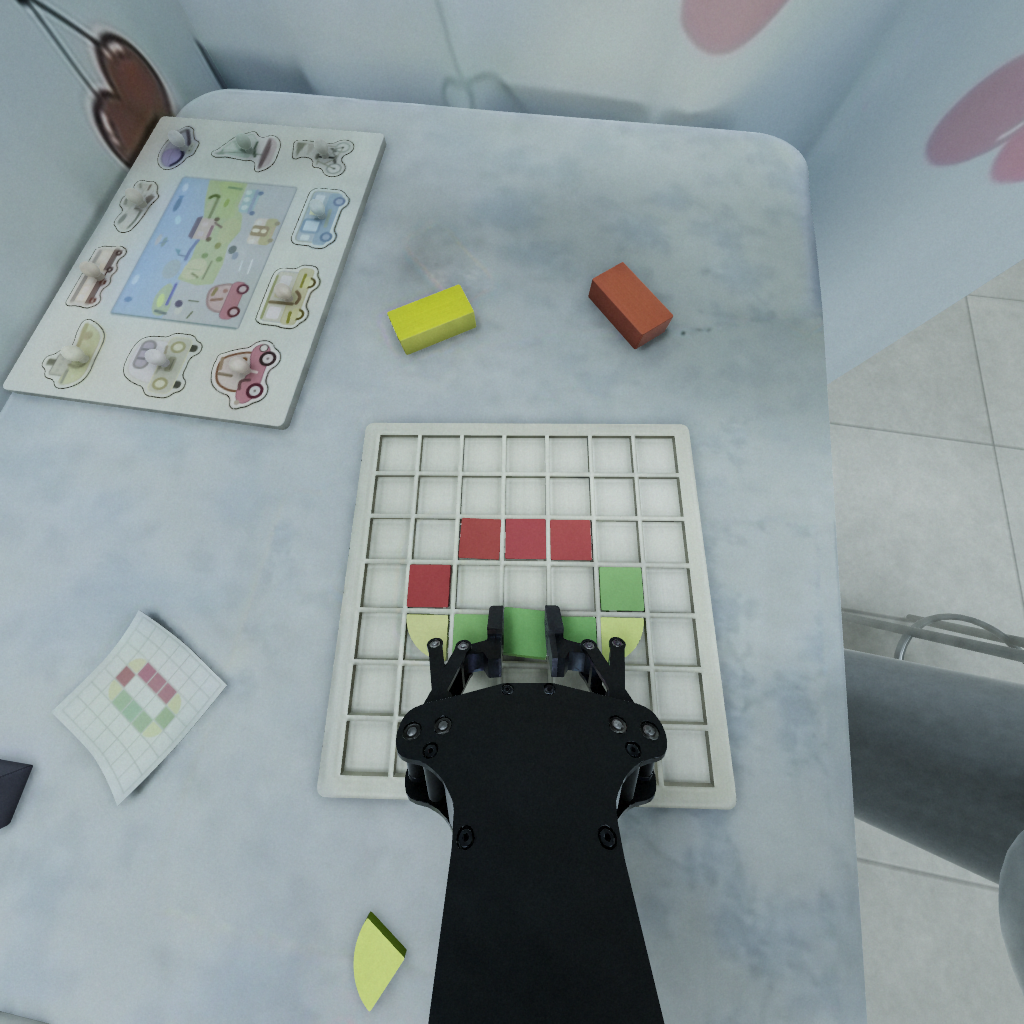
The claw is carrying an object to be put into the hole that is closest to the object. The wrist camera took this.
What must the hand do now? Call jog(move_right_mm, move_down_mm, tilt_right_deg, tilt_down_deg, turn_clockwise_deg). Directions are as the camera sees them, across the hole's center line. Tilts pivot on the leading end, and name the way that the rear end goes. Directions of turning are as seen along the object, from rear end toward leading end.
jog(0.6, 4.6, 0, 29, -5)
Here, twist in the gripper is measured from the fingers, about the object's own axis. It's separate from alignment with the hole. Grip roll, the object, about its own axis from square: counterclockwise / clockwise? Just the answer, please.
clockwise
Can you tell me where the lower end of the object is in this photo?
(524, 633)
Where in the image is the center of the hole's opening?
(525, 638)
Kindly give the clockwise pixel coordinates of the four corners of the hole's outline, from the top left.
(502, 614), (547, 615), (547, 663), (501, 662)
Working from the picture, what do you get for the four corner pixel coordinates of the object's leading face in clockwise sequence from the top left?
(504, 609), (547, 613), (545, 660), (498, 654)
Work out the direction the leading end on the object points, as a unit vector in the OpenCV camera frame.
[0.01, 0.67, 0.74]
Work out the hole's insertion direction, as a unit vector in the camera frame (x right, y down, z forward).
[0.02, 0.22, 0.97]
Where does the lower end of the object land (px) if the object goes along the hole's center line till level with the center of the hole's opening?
(523, 630)
